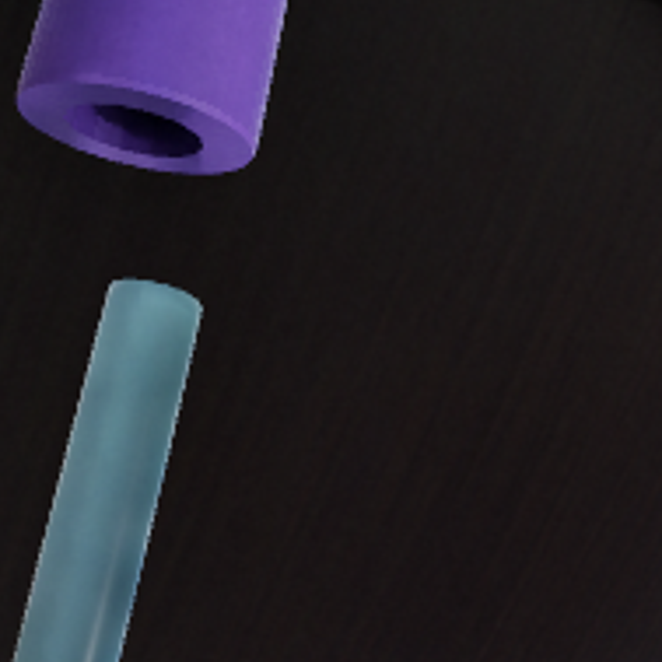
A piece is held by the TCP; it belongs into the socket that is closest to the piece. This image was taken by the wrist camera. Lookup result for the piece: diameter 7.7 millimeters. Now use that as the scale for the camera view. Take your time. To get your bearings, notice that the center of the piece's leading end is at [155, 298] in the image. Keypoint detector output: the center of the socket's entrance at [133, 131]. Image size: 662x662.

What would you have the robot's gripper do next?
Swing the piece's tail end 9 degrees away from the camera, pivoting on its leading end. Move the piece 4.8 mm left and 1.8 mm toward the camera. Then slide it straight in.
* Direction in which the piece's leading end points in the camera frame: [0.23, -0.92, 0.33]
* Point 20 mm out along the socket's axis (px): [76, 371]
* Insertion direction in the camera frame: [0.22, -0.96, 0.17]
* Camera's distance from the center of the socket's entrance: 8.3 cm
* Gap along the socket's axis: 12.7 mm
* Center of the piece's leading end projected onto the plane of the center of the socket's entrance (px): [189, 151]
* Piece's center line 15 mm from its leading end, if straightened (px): [113, 480]
